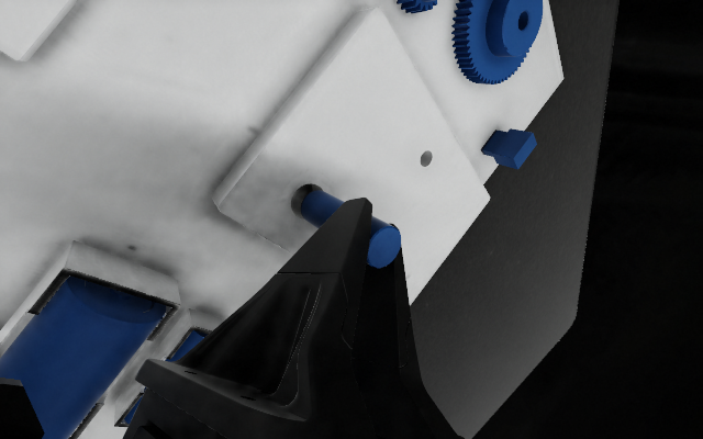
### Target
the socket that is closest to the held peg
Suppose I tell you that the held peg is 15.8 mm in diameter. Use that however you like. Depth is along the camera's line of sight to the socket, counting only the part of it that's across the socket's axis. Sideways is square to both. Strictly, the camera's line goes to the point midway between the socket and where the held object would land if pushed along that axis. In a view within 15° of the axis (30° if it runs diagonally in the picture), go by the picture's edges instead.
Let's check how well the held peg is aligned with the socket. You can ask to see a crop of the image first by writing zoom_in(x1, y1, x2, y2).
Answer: zoom_in(260, 170, 400, 310)
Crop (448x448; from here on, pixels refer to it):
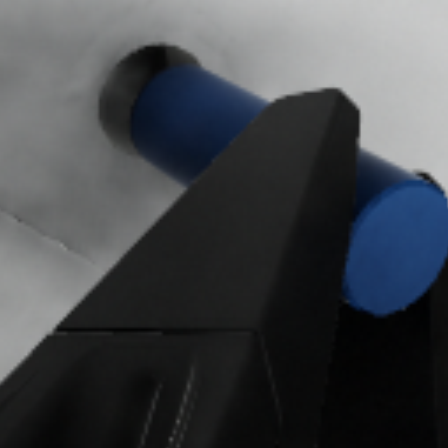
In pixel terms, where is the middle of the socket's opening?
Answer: (155, 101)
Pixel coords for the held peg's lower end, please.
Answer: (177, 116)
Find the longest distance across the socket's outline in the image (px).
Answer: 119 px
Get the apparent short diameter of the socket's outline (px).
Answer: 101 px
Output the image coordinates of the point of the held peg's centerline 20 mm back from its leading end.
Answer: (252, 161)
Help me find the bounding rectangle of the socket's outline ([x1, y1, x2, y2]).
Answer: [99, 45, 207, 156]
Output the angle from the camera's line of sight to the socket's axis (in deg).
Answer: 32°
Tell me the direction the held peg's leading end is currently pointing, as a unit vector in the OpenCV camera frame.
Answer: [-0.57, -0.32, 0.75]
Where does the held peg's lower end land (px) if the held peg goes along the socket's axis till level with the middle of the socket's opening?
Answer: (171, 111)
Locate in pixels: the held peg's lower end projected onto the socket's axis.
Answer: (160, 106)
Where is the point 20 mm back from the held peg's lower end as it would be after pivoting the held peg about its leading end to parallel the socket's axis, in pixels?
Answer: (245, 169)
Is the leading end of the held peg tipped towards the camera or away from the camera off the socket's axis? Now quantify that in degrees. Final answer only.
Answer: 0°
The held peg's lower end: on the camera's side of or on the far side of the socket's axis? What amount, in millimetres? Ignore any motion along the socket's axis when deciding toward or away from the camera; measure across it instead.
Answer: Far side, 3.3 mm
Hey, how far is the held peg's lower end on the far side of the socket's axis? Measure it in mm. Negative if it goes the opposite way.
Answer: 3.3
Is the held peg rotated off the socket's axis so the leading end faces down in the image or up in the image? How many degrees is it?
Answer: Down, 4°
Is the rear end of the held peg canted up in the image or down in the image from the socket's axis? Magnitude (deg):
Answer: Up, 4°
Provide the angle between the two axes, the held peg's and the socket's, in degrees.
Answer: 4°
